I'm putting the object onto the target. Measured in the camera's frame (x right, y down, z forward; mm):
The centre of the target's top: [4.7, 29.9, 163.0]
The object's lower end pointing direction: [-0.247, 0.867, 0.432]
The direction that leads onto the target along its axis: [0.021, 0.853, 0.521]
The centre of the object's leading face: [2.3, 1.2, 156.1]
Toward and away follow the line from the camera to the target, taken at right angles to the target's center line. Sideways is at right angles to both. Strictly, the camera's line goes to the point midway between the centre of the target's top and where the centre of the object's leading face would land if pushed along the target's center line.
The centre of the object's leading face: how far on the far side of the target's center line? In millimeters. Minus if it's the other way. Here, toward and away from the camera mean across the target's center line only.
9.1
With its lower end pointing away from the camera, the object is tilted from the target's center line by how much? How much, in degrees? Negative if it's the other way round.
-5
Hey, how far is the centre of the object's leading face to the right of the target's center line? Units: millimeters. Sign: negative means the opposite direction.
-1.9
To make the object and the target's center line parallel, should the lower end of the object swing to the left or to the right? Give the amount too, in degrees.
right, 15°
